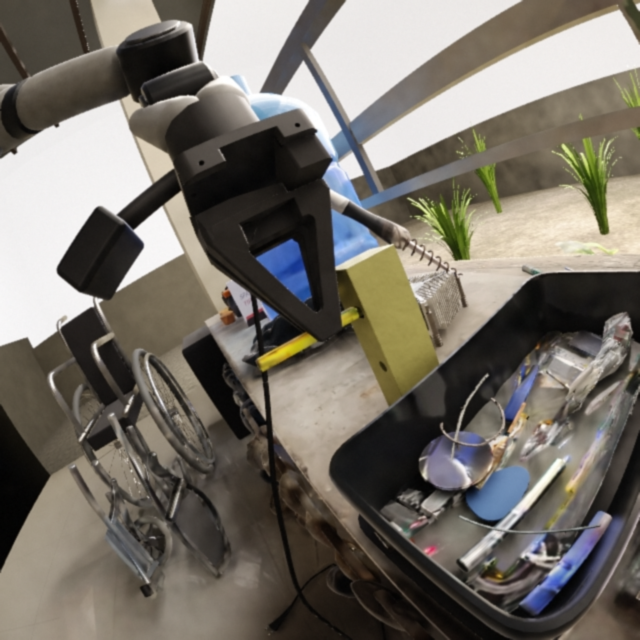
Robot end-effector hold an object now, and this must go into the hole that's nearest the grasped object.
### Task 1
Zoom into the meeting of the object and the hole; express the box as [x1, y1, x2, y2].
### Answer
[320, 270, 420, 370]
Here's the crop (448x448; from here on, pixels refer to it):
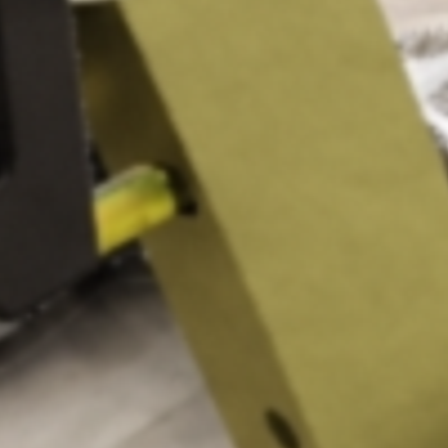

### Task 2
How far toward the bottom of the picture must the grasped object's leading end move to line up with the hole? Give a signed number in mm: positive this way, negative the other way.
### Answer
+1.4

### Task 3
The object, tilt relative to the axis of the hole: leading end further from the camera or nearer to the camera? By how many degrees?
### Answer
0°

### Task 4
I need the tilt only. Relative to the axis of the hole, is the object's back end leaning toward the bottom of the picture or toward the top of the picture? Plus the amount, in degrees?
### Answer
1° up
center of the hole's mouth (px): (175, 190)
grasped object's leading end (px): (161, 185)
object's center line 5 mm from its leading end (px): (128, 203)
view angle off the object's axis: 69°
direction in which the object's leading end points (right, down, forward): [0.85, -0.47, 0.25]
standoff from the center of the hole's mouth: 2.0 mm
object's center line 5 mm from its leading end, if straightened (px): (129, 204)
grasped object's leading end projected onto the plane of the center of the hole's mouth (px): (174, 177)
